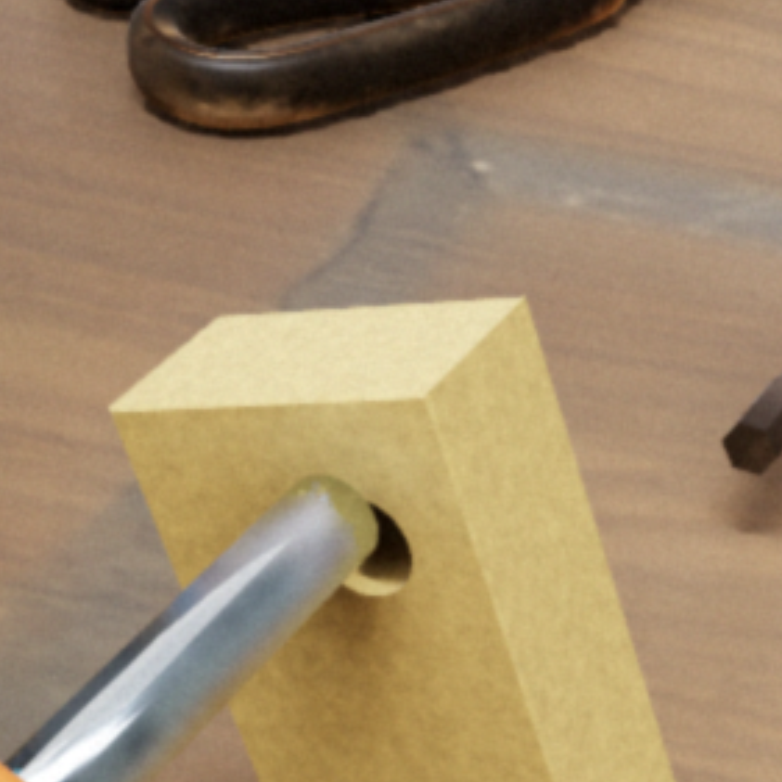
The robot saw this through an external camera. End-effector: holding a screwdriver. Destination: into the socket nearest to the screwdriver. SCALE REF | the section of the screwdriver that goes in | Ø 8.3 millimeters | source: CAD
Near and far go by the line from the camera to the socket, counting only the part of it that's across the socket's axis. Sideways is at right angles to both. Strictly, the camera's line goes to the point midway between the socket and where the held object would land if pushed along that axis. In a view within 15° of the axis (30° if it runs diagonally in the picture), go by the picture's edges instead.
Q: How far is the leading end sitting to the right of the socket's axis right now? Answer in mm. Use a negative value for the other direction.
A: -3.1

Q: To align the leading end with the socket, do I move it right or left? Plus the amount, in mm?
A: Right, 3.1 mm

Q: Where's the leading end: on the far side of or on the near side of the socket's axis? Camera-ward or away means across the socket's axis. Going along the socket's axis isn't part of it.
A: Near side

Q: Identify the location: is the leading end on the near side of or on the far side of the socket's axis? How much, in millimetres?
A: Near side, 2.5 mm
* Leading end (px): (334, 517)
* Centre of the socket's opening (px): (359, 545)
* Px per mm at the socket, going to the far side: 8.5
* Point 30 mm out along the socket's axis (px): (157, 754)
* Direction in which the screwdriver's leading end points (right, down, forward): [0.37, -0.52, 0.77]
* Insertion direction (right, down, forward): [0.37, -0.52, 0.77]
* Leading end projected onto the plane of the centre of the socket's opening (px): (347, 504)
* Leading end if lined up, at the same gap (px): (347, 558)
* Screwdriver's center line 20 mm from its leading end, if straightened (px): (200, 650)
